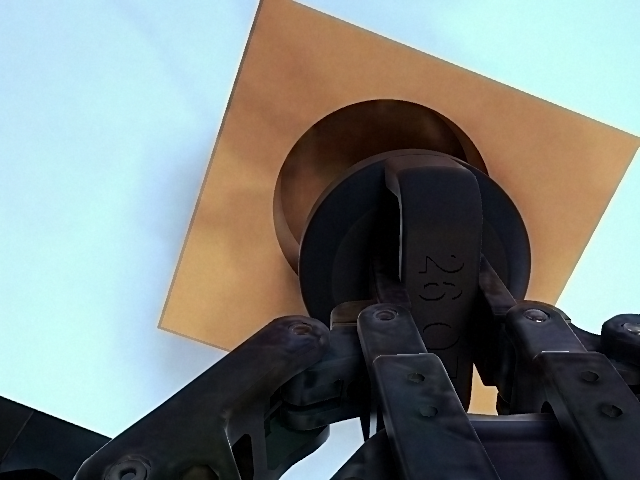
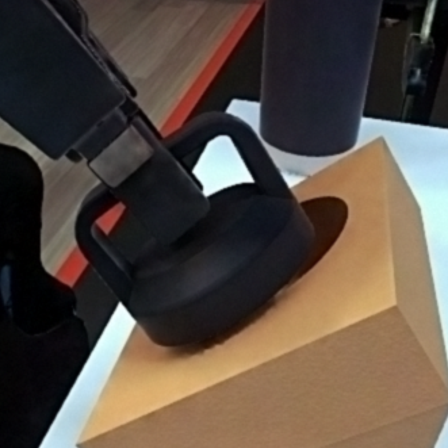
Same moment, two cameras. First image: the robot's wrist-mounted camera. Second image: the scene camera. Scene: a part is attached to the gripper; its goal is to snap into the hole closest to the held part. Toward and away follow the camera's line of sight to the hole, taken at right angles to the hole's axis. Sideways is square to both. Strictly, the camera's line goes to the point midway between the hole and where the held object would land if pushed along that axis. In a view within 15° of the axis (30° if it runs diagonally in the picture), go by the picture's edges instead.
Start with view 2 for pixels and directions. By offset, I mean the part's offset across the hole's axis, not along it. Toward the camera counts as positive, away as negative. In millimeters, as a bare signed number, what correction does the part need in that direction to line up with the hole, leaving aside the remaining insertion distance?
-8
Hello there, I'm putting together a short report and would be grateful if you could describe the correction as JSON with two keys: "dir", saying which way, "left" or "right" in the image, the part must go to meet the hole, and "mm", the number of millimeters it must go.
{"dir": "right", "mm": 16}
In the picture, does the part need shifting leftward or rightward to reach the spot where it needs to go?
It needs shifting rightward.
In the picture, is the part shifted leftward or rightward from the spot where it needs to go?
It's shifted leftward.
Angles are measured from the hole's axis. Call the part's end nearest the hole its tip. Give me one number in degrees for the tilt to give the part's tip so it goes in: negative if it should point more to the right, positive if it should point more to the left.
-2°
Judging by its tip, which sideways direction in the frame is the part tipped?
Left
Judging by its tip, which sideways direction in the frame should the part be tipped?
Right
